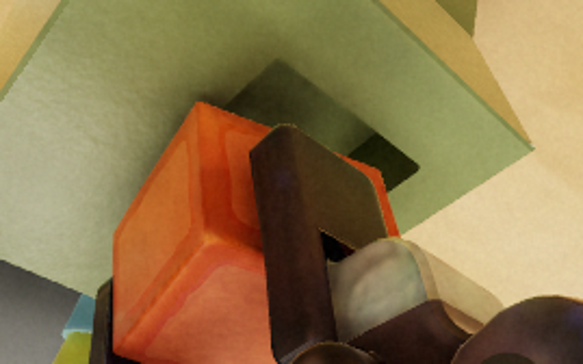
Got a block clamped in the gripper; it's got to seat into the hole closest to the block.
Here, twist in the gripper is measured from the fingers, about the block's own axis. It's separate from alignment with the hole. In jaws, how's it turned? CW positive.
-12°

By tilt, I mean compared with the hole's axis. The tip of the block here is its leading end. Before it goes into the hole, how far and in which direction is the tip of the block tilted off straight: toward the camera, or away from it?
3° toward the camera

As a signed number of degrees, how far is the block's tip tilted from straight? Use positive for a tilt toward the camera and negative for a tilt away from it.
+3°

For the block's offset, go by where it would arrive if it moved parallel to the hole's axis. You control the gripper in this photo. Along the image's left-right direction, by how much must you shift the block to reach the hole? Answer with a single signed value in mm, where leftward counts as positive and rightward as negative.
-7.6 mm

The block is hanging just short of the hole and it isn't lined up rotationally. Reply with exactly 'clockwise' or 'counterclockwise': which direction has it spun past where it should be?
counterclockwise

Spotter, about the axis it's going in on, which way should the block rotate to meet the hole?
Clockwise
